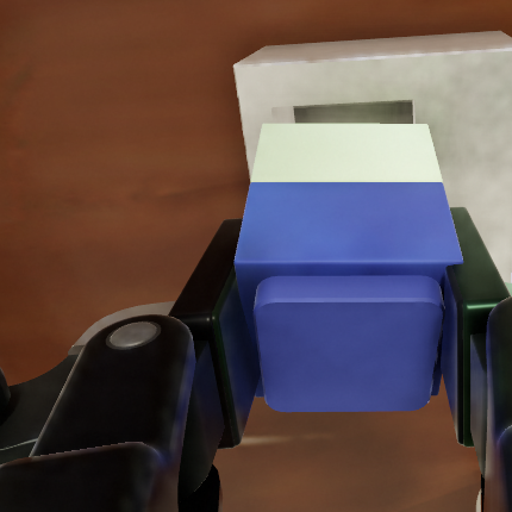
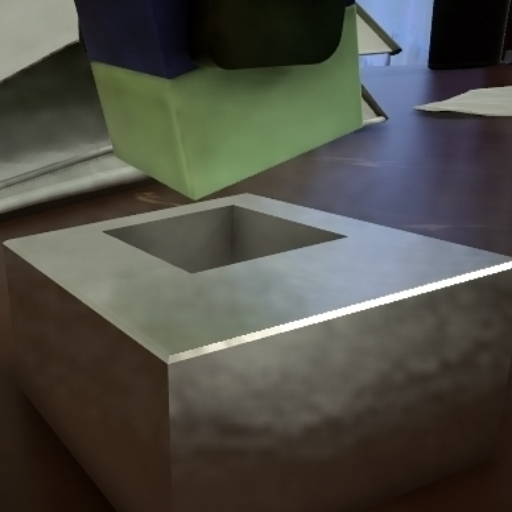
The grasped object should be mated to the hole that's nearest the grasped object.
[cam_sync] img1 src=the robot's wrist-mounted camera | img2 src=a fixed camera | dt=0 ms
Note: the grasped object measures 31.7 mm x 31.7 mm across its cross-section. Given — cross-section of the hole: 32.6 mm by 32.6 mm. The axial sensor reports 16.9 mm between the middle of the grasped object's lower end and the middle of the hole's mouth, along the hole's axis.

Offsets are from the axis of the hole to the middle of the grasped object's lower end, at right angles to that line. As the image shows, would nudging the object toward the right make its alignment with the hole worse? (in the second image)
Yes
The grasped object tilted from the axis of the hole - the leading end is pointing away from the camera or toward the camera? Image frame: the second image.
away
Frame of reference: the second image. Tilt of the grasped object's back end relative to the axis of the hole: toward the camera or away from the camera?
toward
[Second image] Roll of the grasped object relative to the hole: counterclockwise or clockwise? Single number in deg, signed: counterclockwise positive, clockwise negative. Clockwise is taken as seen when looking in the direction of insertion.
-5
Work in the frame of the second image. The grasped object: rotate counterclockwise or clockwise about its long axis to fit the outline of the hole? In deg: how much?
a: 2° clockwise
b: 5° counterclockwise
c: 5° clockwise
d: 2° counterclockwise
b
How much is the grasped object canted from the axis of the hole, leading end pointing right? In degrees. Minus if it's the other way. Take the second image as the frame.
9
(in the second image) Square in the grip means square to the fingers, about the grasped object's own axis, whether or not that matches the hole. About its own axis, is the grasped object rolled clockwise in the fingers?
yes
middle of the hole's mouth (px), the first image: (347, 172)
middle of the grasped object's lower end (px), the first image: (344, 190)
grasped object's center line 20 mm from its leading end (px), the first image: (346, 254)
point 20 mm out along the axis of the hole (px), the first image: (339, 204)
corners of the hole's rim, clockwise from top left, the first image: (271, 107), (414, 99), (417, 232), (287, 236)
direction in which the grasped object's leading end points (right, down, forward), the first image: [-0.02, -0.63, 0.78]
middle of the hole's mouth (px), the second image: (215, 233)
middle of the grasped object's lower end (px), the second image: (227, 144)
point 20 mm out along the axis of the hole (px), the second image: (215, 127)
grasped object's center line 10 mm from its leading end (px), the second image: (217, 90)
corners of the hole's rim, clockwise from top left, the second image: (101, 231), (233, 204), (349, 236), (191, 273)
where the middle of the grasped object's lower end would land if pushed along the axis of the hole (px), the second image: (226, 233)
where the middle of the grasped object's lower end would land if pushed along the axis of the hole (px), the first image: (350, 164)
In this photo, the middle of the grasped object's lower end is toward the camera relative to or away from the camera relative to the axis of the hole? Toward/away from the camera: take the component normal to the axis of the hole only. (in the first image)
toward
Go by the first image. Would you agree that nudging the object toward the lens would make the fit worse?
Yes
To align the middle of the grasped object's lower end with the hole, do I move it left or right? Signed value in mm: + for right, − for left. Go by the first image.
-0.5
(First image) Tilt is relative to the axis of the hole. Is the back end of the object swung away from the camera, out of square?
Yes
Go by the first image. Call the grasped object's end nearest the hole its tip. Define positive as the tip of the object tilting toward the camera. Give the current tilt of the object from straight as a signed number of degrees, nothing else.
13
